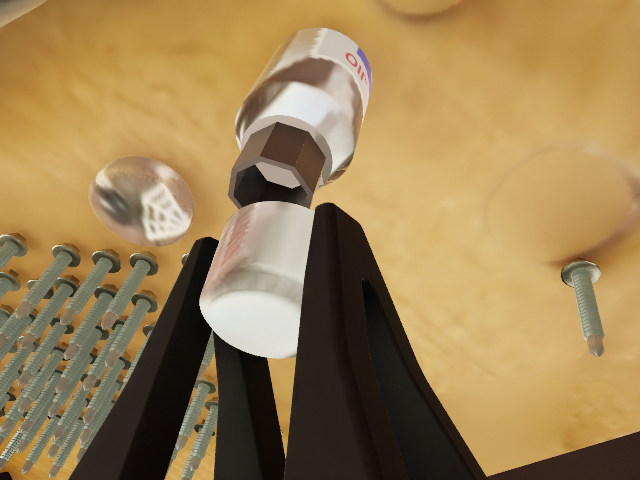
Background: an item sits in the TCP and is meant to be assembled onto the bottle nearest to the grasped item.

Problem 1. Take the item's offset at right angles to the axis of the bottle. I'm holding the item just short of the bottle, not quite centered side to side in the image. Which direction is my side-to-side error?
Rightward.
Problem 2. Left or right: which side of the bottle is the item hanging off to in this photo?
right
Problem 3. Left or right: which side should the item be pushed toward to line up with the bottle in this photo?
left
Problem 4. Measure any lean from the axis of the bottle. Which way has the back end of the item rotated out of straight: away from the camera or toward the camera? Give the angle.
Away from the camera, 4.5°
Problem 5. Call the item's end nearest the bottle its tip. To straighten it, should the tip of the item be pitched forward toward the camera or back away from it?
The tip should be pitched back away from the camera.
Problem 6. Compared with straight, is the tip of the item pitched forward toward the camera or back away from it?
The tip is pitched forward toward the camera.
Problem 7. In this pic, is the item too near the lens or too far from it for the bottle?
Too near
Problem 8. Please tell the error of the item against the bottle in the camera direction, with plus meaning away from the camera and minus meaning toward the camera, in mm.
-5 mm
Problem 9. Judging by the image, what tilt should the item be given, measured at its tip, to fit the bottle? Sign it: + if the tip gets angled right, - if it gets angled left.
3.5°
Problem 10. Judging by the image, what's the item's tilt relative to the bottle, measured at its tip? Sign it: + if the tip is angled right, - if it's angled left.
-3.5°
